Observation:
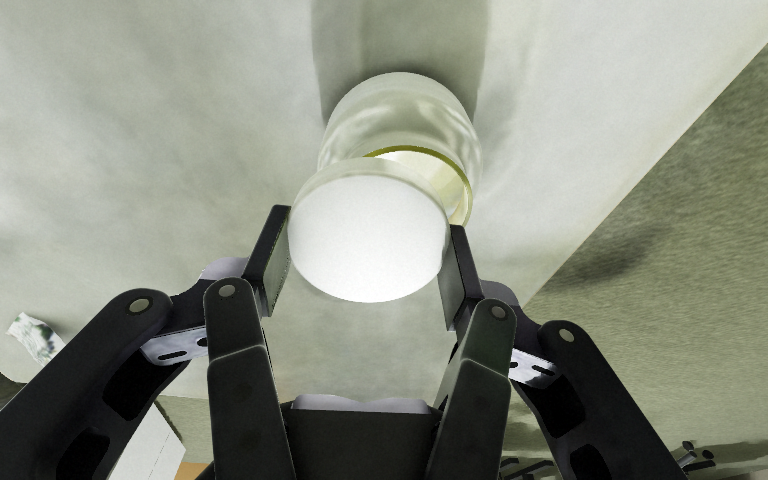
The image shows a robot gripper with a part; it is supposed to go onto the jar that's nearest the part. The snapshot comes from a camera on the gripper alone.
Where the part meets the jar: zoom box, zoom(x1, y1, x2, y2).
zoom(200, 20, 530, 350)
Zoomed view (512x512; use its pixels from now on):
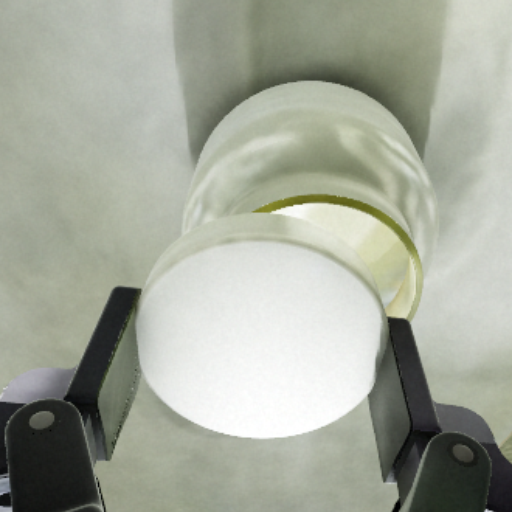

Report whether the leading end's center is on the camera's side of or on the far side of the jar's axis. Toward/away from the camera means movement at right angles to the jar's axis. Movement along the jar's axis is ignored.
Far side

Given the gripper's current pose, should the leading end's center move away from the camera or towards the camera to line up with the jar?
Towards

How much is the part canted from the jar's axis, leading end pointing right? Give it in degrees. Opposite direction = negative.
-1

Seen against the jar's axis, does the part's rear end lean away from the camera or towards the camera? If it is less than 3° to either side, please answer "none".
Towards

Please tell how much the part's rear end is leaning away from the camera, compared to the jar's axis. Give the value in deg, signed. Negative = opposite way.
-4
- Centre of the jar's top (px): (313, 298)
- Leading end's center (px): (262, 324)
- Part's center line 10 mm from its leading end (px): (261, 347)
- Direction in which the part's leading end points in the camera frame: [-0.01, -0.61, 0.79]
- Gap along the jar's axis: 5.6 mm
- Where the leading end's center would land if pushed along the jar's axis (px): (263, 311)
